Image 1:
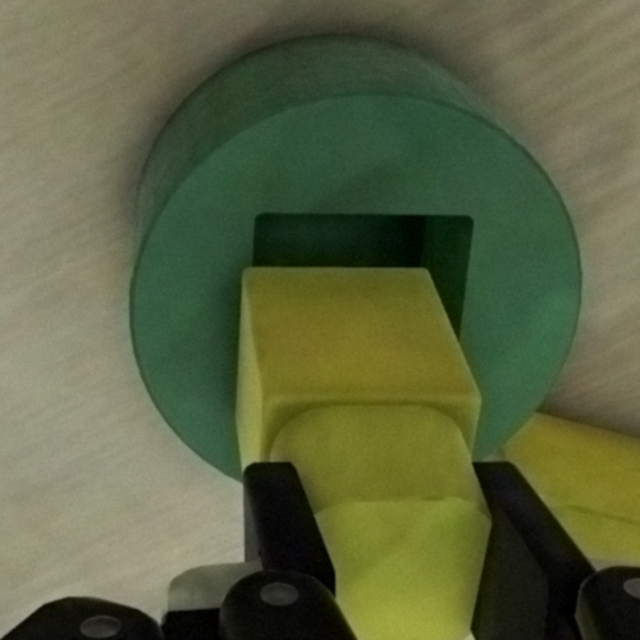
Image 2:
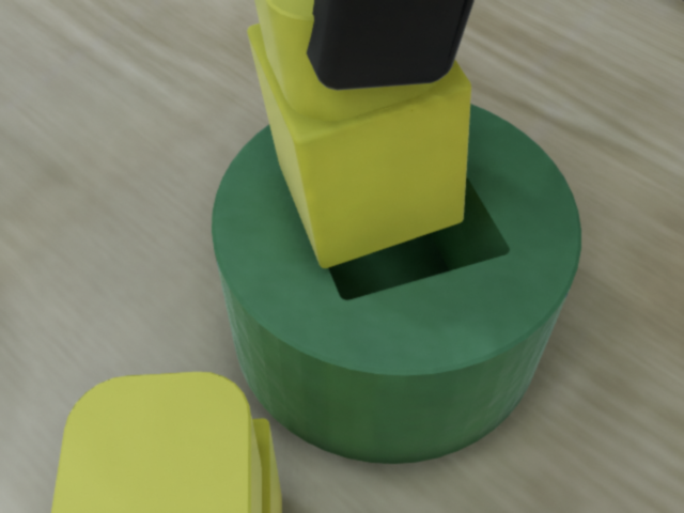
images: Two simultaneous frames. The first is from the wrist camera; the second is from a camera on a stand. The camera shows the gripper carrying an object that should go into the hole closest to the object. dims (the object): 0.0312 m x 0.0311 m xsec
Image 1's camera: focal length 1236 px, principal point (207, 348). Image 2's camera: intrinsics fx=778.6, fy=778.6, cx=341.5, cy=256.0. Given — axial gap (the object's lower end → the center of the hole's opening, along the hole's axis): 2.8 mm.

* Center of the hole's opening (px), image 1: (356, 315)
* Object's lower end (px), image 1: (328, 346)
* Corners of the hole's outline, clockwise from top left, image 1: (254, 212), (475, 215), (450, 409), (245, 408)
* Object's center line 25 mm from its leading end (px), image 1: (350, 431)
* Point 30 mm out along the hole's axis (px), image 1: (385, 398)
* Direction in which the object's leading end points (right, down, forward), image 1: [-0.05, -0.53, 0.84]
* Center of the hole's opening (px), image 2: (395, 210)
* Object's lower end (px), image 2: (367, 190)
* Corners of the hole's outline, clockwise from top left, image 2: (288, 170), (440, 132), (512, 252), (342, 301)
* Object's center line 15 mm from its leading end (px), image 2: (363, 143)
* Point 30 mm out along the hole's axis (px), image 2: (405, 104)
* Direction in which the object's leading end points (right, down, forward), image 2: [0.09, 0.55, 0.83]
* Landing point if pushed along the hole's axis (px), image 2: (367, 199)
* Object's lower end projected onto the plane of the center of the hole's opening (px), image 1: (326, 339)
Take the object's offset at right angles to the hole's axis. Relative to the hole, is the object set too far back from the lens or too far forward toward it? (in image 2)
Too far back from the lens, 2.6 mm.
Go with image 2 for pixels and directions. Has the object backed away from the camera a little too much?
Yes
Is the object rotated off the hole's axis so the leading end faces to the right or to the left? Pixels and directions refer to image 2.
Right
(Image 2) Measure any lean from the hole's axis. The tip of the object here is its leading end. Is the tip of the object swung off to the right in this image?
Yes.
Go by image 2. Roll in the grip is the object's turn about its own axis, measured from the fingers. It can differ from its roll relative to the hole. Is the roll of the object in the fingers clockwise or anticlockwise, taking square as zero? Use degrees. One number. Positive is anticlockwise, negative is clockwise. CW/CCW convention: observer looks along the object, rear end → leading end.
0
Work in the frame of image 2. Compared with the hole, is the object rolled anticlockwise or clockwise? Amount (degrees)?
0°
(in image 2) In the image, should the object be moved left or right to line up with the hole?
Right
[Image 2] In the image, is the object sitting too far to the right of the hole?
No
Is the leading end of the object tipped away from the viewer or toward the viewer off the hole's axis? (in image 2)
Away
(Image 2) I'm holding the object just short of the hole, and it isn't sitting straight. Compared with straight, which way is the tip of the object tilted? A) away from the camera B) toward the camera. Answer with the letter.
A
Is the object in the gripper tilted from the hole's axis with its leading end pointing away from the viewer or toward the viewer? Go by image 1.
Toward
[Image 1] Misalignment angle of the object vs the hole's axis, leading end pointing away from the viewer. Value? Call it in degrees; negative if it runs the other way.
-6
